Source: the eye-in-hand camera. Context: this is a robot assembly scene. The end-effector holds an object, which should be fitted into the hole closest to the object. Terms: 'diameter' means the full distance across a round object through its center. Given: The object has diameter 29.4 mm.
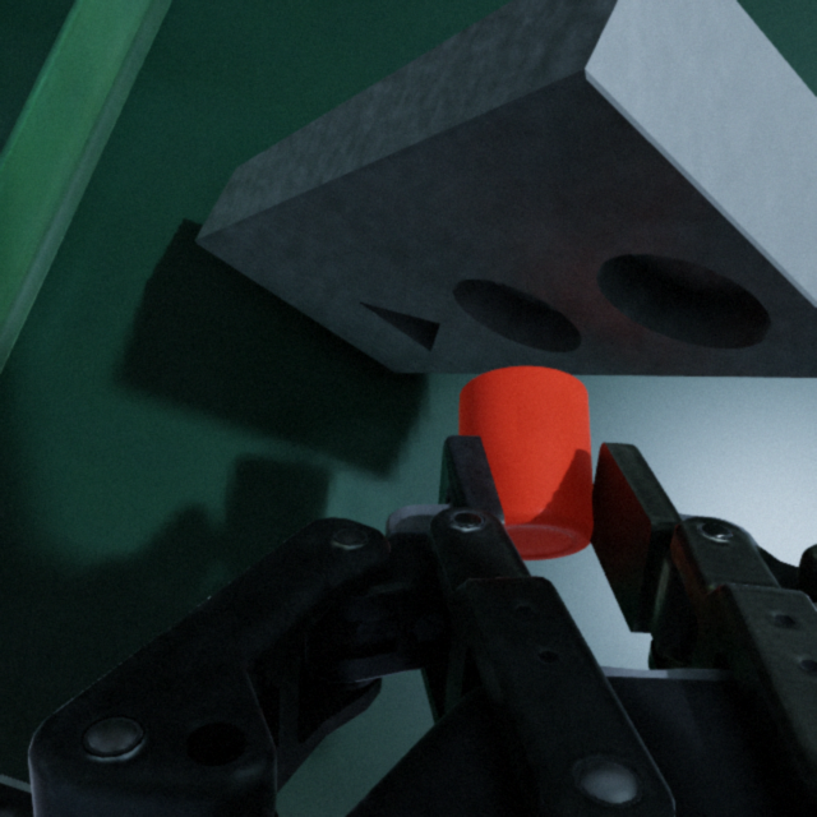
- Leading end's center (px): [522, 396]
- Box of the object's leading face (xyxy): [459, 364, 587, 424]
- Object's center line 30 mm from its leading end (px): [525, 519]
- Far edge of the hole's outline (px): [507, 338]
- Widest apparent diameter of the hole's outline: 139 px
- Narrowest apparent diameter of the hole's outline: 49 px
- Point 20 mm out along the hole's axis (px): [482, 388]
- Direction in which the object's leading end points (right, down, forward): [0.04, -0.89, 0.45]
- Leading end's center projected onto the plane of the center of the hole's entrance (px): [556, 323]
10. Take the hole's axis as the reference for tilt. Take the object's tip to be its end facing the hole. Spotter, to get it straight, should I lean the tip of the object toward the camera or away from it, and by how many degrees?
Toward the camera, 15°
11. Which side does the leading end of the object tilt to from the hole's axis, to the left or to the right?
Left
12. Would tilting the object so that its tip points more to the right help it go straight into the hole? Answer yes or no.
yes
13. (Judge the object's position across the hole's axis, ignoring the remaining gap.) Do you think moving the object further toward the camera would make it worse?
Yes
